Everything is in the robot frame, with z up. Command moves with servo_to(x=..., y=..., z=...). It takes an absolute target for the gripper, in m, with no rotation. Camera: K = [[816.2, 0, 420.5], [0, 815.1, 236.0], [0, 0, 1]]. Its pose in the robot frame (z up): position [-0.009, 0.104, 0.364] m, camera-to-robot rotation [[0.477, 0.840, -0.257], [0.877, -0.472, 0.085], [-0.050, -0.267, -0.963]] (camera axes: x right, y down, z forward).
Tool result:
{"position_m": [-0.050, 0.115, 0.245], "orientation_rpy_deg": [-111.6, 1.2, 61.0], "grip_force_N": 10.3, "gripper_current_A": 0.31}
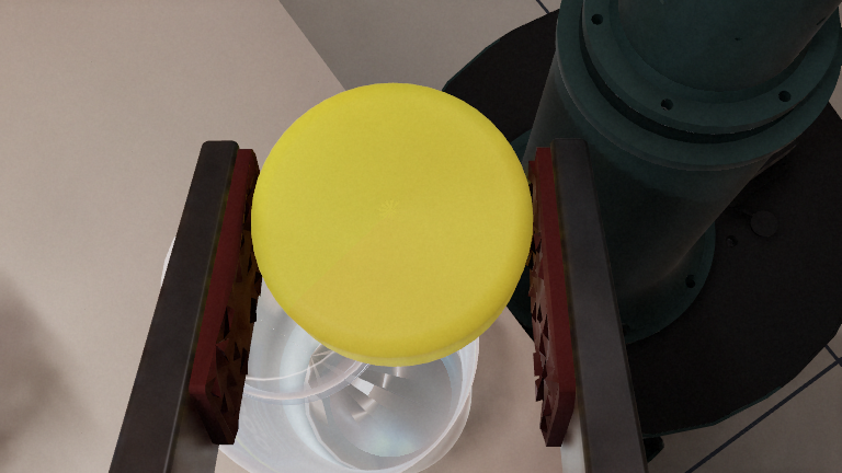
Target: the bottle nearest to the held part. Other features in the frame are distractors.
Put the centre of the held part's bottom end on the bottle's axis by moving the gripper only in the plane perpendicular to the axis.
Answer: servo_to(x=-0.056, y=0.094, z=0.245)
